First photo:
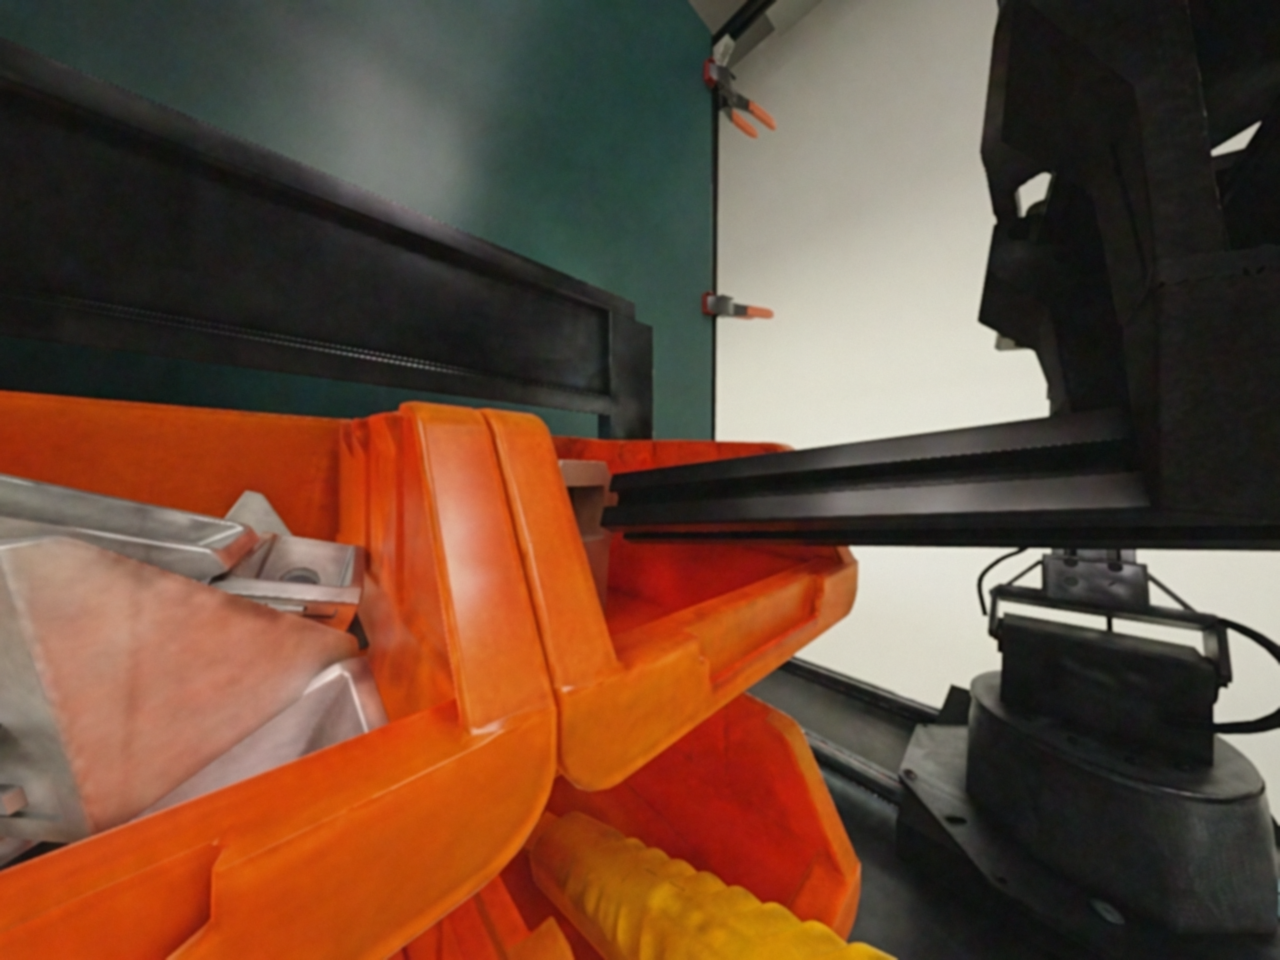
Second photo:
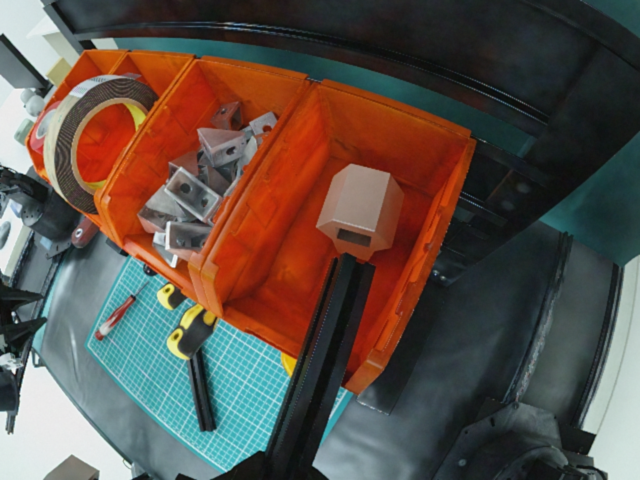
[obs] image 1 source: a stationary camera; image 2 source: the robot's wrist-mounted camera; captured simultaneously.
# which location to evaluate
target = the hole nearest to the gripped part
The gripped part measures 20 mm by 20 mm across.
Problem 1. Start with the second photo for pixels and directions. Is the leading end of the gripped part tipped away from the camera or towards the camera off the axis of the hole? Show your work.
If it were straight, the gripped part would be seen about 77° from end-on
It's seen about 71° from end-on
Its tail end leans 77 - 71 = 6° towards the camera, so its leading end points away from the camera
Answer: Away

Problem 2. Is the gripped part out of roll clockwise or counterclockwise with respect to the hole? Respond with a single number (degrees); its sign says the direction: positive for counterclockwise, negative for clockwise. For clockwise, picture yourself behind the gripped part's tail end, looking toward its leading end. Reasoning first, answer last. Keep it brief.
Across its leading end, its midline runs from (337, 255) to (367, 269)
Matched to the hole, that would run from (335, 257) to (370, 267)
So it's rolled about 27° clockwise
Answer: -27

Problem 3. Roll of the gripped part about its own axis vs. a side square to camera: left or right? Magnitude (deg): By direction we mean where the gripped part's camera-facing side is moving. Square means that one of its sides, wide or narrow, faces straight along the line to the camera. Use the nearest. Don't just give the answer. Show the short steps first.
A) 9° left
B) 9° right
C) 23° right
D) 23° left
Across its leading end, its midline runs from (337, 255) to (367, 269)
Square to the camera, that would run from (336, 257) to (370, 267)
So it's rolled about 23° right
Answer: C

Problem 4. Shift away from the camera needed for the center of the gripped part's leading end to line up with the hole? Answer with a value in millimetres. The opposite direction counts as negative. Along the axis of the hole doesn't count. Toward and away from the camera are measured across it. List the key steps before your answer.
The second photo: leading end at (353, 262), hole at (353, 237)
The first photo: leading end at (623, 509), hole at (585, 513)
Let g be the gap along the axis, d the offset away from the second photo's camera, and s the offset to the right in the second photo
s ≈ 4.2 mm
In the second photo it looks 13.4 mm out along the axis: 0.95 g + 0.3 d = 13.4
In the first photo it looks -2.8 mm across the axis (down is positive): 1.0 d - 0.07 s = -2.8
Solving: g = 14.9 mm, d = -2.5 mm
Answer: 2.5

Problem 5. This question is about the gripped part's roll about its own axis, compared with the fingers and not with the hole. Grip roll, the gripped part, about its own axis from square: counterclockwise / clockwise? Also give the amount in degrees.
Clockwise, 10°

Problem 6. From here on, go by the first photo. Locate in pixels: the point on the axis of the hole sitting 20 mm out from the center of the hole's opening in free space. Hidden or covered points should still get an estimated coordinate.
(626, 517)

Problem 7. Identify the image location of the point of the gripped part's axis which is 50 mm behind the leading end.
(759, 501)

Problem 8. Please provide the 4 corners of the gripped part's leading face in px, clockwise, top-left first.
(612, 472), (644, 495), (633, 545), (598, 525)

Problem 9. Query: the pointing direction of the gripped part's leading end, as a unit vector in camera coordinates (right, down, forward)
[-0.80, 0.09, 0.59]

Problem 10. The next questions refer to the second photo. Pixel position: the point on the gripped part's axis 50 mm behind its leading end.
(325, 349)

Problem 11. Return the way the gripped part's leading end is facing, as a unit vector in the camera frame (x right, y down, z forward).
[0.31, -0.88, 0.36]

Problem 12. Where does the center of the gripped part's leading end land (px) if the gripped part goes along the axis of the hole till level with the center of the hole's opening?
(360, 238)

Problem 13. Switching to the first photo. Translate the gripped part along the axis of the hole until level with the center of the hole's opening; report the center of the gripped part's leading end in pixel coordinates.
(593, 507)

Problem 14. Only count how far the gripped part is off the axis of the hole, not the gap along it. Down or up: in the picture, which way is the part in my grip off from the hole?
up

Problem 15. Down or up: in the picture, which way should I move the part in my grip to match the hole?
down
